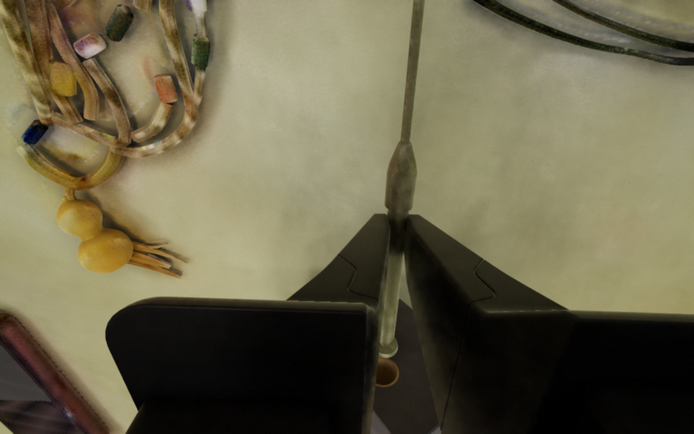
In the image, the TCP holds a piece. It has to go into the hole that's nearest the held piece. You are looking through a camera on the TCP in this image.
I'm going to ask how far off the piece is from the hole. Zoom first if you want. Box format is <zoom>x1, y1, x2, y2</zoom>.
<zoom>260, 254, 440, 434</zoom>
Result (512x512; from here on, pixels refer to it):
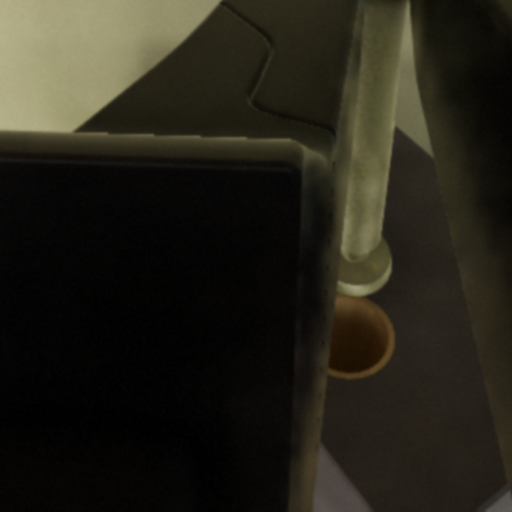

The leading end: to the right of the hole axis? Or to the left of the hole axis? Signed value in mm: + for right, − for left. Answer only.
0

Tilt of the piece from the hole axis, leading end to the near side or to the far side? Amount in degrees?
Far side, 5 degrees

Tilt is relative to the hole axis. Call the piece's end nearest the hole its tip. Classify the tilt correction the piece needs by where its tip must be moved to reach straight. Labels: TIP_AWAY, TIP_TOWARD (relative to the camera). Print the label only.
TIP_TOWARD

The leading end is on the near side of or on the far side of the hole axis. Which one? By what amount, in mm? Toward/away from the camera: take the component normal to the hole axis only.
Far side, 2 mm

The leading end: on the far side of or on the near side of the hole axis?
Far side
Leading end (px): (352, 269)
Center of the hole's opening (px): (346, 334)
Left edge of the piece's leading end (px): (317, 264)
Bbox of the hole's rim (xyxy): [304, 297, 388, 373]
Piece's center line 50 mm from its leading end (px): (379, 8)
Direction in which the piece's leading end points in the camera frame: [0.00, 0.82, 0.57]
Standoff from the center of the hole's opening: 12 mm
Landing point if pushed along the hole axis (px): (348, 325)
